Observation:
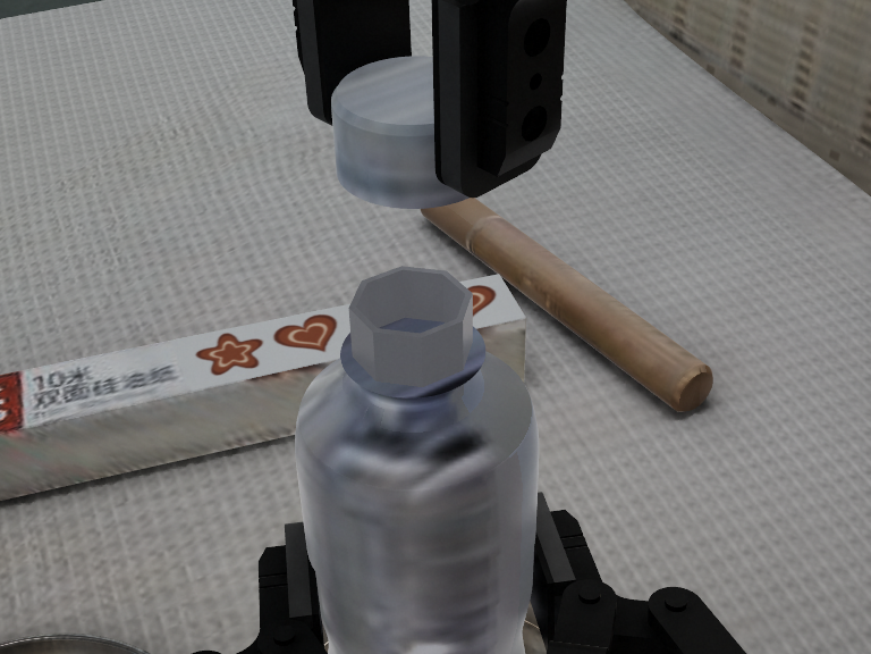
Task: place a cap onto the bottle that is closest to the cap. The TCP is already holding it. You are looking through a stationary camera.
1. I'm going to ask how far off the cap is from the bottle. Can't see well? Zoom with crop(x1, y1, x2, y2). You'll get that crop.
crop(320, 30, 700, 410)
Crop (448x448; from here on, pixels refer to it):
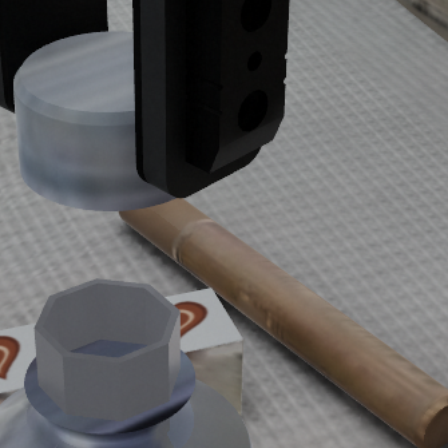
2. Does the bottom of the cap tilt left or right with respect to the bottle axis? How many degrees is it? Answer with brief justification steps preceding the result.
Bottom at x=114, y=162
10 mm back along its center line: x=112, y=107
If it were straight, that would be at x=112, y=108
The difference has a component of 0.1 px right
At about 6.22 px/mm, that's 0.1 / 6.22 = 0.0 mm
Its back end leans asin(0.0 / 10) = 0° that way
=> 0°
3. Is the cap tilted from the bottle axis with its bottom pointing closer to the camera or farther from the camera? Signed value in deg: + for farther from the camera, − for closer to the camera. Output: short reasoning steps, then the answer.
If it were straight, the cap would be seen about 60° from end-on
It's seen about 61° from end-on
Its back end leans 61 - 60 = 1° farther from the camera, so its bottom points closer to the camera
=> -1
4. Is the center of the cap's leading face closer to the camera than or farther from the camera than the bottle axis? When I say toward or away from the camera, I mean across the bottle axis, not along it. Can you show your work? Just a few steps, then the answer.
Bottom at x=114, y=162, bottle at x=107, y=319
Gap along the axis ≈ 31.3 mm
Pushed straight on, it lands at x=119, y=316
Its miss has a component of 2.4 px farther from the camera
Scale that way ≈ 3.31 px/mm
Offset = 2.4 / 3.31 = 0.7 mm
=> farther
